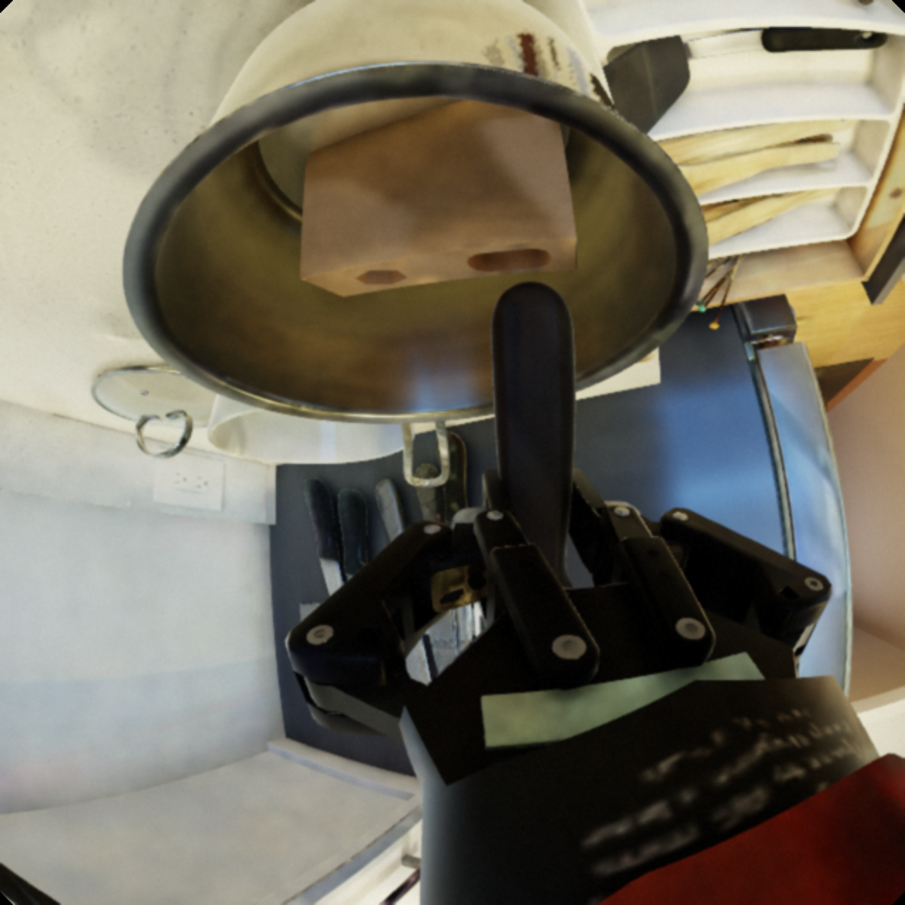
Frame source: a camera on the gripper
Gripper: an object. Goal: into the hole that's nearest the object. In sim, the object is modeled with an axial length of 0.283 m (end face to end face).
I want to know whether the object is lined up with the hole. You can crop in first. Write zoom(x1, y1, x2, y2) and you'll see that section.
zoom(300, 200, 730, 630)
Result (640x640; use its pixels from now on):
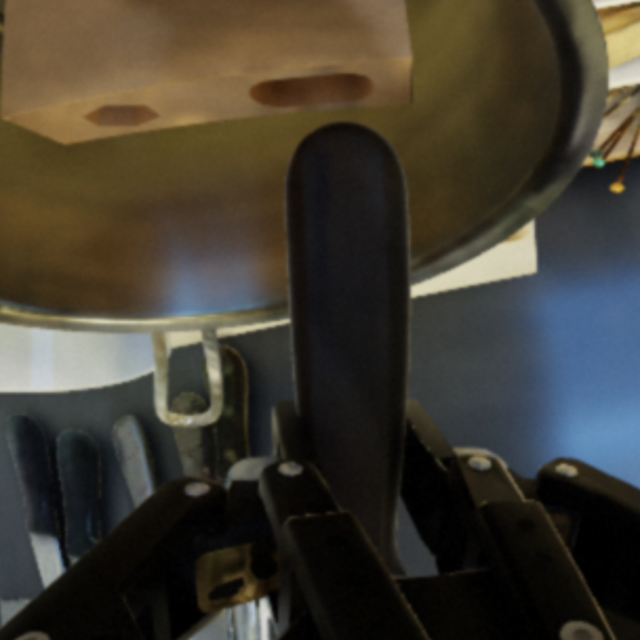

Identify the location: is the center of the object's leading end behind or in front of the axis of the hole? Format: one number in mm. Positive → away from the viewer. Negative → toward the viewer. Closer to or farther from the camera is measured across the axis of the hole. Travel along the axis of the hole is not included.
2.0

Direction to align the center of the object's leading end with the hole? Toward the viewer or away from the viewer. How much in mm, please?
Toward, 2.0 mm

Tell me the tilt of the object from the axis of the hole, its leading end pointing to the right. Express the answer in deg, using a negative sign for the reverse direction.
0.3

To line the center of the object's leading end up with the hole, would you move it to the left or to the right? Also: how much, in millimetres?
Left, 6.6 mm

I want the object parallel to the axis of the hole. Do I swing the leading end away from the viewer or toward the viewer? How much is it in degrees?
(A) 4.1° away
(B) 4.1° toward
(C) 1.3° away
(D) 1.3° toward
A

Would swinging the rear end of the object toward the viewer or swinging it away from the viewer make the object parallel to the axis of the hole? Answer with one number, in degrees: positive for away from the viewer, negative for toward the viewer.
-4.1
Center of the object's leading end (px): [341, 122]
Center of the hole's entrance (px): [312, 91]
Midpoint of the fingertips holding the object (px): [343, 434]
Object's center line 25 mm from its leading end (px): [347, 222]
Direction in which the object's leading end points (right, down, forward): [-0.05, -0.98, -0.17]
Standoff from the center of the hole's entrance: 8.1 mm
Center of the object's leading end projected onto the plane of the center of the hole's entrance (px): [339, 92]
